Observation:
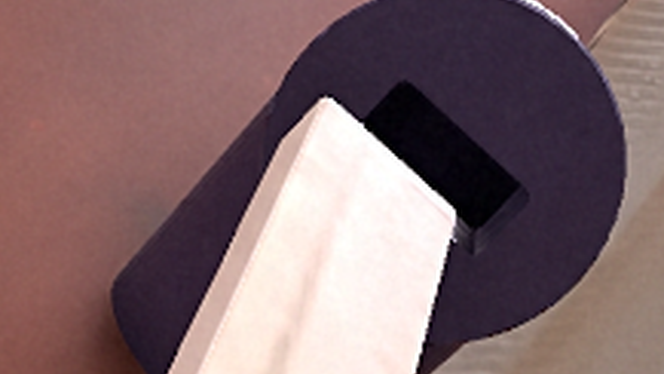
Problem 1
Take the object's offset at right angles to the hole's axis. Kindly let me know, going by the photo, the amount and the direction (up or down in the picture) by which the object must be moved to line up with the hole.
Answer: Down, 1.2 mm
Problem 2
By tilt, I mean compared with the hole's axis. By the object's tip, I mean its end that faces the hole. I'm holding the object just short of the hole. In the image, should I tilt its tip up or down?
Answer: Down
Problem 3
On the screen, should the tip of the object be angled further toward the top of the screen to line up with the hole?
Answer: No
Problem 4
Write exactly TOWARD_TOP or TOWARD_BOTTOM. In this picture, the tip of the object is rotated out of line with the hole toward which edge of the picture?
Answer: TOWARD_TOP
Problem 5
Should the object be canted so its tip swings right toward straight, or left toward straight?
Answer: Left
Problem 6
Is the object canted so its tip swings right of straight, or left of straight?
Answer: Right
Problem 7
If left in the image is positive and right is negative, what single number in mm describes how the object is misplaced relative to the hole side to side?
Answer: +5.4 mm
